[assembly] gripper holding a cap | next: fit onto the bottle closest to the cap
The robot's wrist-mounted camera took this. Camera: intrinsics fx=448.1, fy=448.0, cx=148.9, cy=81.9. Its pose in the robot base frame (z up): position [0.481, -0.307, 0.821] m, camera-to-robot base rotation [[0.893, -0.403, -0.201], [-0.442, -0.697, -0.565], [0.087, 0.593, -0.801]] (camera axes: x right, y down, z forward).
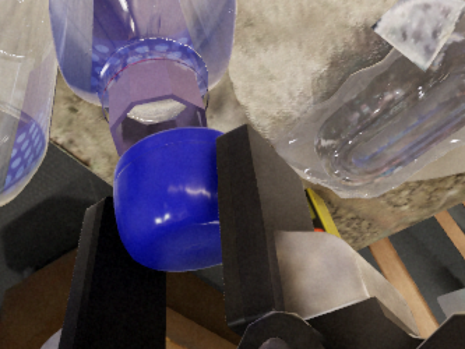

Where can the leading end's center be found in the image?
(179, 164)

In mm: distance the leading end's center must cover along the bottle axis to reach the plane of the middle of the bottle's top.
12 mm

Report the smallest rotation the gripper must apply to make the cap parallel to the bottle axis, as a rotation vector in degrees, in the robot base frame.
[-10, 3, 0]

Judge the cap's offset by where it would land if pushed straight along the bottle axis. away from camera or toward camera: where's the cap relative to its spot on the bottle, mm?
toward camera, 1 mm

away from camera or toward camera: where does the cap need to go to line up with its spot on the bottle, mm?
away from camera, 1 mm

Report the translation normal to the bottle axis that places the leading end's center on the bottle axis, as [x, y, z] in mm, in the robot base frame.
[-3.5, 0.1, 0.0]

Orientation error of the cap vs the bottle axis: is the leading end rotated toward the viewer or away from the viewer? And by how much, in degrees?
Toward, 11 degrees

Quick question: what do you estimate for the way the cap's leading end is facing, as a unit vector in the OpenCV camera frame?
[-0.12, -0.73, 0.68]

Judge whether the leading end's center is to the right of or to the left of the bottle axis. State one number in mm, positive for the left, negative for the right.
-3

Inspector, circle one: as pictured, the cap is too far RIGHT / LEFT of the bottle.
Right

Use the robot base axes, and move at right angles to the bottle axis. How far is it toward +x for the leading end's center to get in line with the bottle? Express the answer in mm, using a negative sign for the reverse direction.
-3

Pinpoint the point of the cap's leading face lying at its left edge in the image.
(114, 175)

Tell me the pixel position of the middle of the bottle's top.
(160, 134)

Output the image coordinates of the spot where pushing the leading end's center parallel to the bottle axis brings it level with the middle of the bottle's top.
(172, 129)

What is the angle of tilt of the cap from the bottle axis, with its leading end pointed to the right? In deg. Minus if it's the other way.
0

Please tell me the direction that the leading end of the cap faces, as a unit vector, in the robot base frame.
[0.05, 0.18, -0.98]
